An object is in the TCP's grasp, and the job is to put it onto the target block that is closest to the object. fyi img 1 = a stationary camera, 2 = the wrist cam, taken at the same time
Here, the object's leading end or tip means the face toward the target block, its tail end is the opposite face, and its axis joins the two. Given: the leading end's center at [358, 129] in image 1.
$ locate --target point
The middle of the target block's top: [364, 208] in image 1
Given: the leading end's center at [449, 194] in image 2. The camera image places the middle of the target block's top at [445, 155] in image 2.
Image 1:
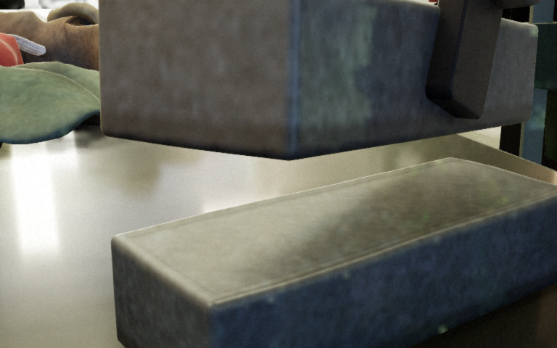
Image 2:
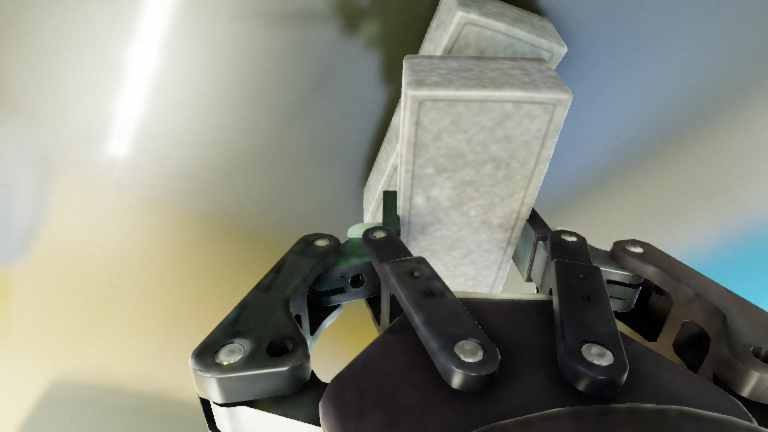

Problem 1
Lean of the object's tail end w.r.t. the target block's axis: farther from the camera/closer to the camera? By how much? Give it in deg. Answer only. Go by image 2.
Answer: Closer, 6 degrees
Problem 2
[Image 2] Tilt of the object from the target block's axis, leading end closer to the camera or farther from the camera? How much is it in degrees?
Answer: Farther, 6 degrees
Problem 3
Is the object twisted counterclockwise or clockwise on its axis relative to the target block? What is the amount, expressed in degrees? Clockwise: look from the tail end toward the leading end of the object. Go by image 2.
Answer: Counterclockwise, 17 degrees
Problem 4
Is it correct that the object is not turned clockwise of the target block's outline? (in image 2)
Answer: Yes
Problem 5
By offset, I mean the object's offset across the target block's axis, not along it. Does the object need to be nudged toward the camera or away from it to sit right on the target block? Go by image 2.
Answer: Toward it
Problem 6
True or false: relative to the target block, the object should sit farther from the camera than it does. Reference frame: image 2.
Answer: False
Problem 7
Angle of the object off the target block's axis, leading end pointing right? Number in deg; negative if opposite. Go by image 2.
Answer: 0
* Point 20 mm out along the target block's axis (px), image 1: [366, 135]
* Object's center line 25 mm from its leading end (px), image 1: [362, 29]
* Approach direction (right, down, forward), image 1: [0.01, 0.96, 0.26]
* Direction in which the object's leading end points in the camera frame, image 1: [-0.03, 0.99, 0.16]
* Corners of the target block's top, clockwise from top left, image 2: [456, 6], [573, 48], [438, 239], [361, 225]
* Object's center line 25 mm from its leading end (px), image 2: [456, 233]
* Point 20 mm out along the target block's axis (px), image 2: [450, 184]
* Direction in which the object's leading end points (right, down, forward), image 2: [0.02, -0.68, 0.73]
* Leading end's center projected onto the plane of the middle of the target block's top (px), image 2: [443, 162]
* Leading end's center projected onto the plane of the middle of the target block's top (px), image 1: [356, 212]
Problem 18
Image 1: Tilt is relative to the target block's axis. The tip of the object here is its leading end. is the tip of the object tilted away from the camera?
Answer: no
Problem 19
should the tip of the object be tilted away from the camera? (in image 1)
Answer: yes
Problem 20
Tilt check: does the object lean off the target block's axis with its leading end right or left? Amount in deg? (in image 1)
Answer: Left, 1 degree
